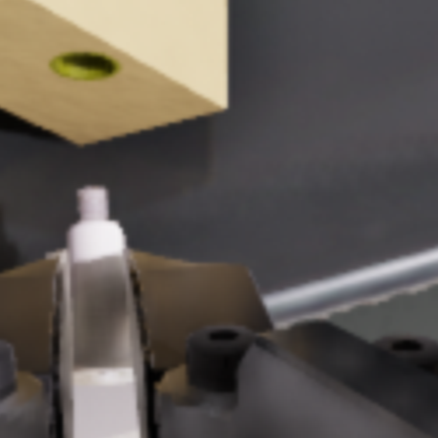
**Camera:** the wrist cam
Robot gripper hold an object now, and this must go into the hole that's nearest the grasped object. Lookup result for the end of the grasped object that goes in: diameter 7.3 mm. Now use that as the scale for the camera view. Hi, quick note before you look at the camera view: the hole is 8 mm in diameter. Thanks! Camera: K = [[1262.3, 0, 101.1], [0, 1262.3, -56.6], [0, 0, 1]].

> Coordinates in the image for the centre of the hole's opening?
(85, 66)
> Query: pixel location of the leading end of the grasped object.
(92, 189)
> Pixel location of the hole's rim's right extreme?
(115, 67)
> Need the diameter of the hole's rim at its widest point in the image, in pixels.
60
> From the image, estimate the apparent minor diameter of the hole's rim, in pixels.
24
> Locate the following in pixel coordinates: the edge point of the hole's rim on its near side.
(85, 53)
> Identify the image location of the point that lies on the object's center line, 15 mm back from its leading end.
(98, 306)
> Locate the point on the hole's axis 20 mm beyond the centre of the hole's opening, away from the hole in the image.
(78, 211)
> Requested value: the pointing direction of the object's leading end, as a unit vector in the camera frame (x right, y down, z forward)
[-0.06, -0.87, 0.49]
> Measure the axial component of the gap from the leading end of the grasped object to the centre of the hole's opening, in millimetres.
16
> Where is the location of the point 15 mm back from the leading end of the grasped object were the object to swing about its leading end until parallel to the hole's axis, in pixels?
(87, 306)
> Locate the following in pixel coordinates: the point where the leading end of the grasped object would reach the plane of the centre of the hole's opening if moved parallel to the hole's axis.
(96, 73)
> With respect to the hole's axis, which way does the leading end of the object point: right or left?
Left
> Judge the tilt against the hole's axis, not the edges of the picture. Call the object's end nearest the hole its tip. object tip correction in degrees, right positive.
5.3
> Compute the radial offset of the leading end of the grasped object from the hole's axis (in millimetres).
3
